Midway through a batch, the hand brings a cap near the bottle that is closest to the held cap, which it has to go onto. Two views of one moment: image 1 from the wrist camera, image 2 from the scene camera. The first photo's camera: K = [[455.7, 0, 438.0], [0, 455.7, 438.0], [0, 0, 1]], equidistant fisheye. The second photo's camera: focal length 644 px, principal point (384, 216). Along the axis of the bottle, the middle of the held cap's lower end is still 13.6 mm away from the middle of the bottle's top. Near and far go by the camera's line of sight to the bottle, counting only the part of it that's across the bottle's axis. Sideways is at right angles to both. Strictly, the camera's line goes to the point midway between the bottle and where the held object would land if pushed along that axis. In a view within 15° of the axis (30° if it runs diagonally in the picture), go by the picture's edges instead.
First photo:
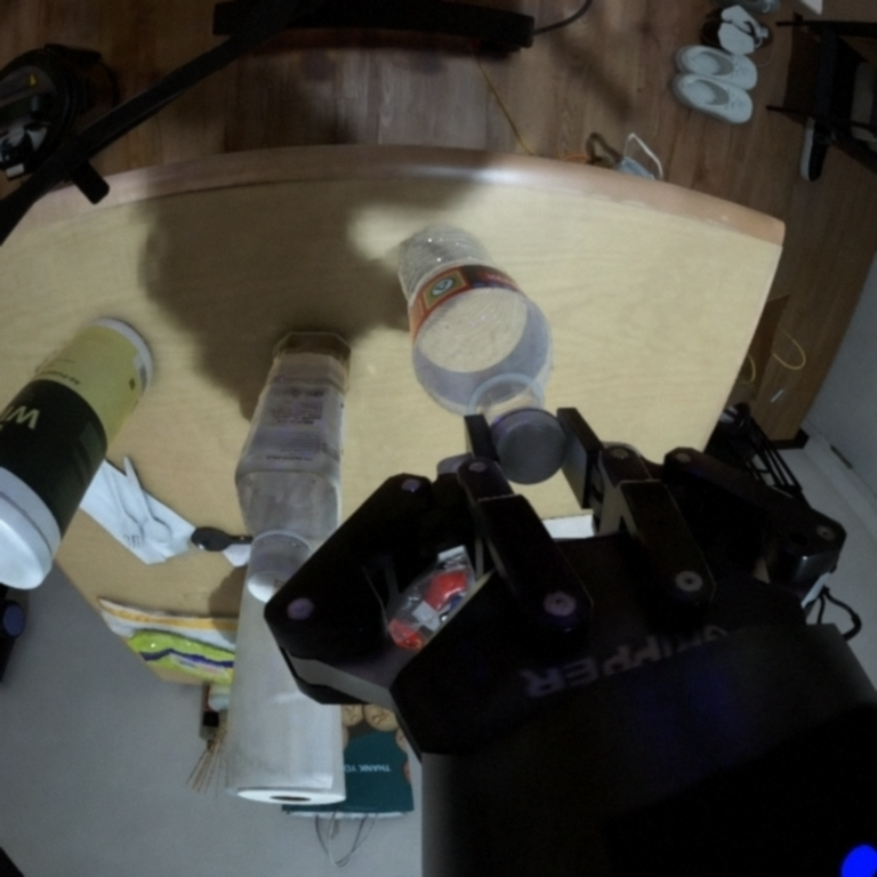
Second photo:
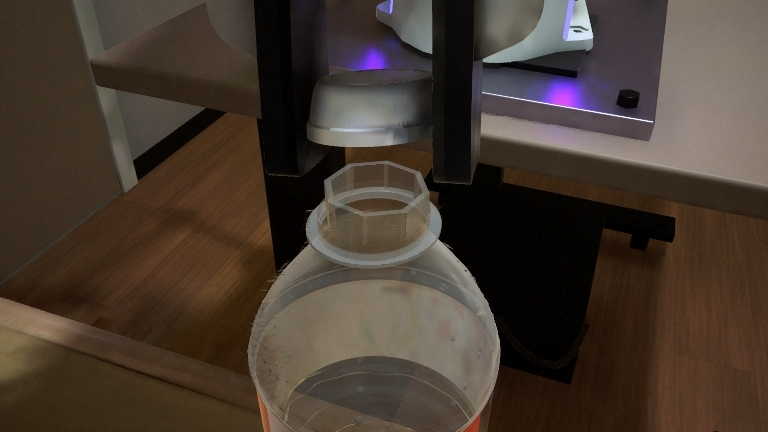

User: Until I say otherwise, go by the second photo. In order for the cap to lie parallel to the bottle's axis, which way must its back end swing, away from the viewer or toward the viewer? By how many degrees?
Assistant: Toward, 15.7 deg
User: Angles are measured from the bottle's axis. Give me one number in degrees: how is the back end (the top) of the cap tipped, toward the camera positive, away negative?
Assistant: -15.7°
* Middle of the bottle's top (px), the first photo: (513, 418)
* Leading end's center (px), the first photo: (524, 441)
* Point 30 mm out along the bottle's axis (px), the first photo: (536, 471)
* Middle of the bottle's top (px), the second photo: (376, 186)
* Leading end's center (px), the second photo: (376, 133)
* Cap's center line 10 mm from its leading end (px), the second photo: (375, 85)
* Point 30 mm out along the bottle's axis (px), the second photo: (376, 57)
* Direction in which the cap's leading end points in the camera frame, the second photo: [0.02, 0.94, 0.34]
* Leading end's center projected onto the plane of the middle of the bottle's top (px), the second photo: (376, 187)
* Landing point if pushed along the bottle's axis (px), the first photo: (514, 419)
